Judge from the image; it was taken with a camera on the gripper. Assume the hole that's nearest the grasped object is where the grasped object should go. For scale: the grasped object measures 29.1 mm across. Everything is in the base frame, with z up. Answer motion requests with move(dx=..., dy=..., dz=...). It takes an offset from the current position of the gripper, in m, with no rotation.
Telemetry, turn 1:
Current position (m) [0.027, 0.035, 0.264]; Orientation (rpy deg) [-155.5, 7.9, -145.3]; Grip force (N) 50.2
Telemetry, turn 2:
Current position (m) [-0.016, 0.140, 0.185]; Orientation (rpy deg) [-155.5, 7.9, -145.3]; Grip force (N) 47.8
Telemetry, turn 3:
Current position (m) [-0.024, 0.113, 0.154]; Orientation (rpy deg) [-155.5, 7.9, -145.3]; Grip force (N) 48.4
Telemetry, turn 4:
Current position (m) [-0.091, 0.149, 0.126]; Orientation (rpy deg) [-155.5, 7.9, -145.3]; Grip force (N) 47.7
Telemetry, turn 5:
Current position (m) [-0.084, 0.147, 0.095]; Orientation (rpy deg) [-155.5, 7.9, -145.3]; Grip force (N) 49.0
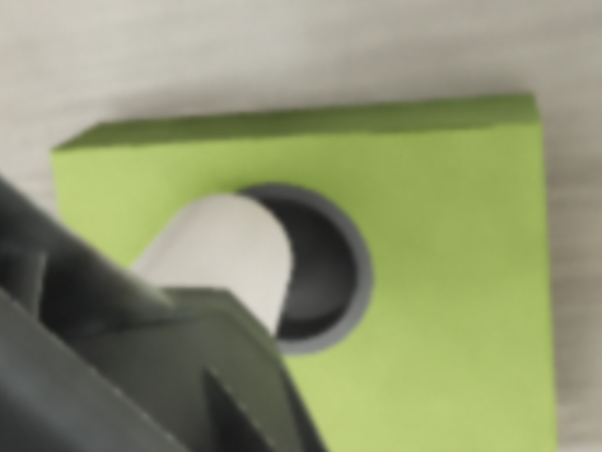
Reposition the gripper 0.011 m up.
move(dx=0.000, dy=0.000, dz=0.011)

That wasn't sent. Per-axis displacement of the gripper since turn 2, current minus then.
[-0.068, 0.007, -0.090]
